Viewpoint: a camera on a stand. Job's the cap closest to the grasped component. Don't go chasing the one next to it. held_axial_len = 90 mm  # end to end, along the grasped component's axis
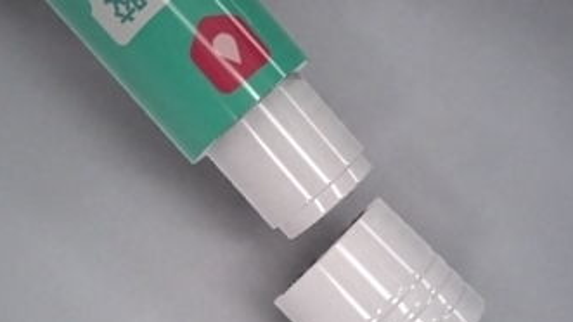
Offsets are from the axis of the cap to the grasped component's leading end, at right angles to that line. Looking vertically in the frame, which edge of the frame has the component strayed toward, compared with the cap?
The top edge
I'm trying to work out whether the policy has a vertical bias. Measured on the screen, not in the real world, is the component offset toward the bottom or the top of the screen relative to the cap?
Top
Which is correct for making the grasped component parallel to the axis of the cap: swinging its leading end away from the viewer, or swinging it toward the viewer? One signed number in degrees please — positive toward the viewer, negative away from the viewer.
6
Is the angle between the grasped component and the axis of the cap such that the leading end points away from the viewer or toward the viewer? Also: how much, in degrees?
away, 6 degrees
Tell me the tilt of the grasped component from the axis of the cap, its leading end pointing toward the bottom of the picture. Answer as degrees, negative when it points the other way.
4
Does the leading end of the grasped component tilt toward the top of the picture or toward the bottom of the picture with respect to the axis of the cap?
down
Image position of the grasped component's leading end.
[330, 202]
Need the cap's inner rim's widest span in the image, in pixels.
123 px
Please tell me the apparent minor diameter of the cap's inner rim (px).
3 px
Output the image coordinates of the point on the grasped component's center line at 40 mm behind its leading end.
[162, 11]
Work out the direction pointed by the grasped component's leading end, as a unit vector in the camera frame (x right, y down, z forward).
[0.66, 0.74, 0.10]
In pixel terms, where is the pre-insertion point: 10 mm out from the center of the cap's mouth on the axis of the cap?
[284, 208]
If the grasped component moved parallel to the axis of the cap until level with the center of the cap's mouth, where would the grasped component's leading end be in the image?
[352, 224]
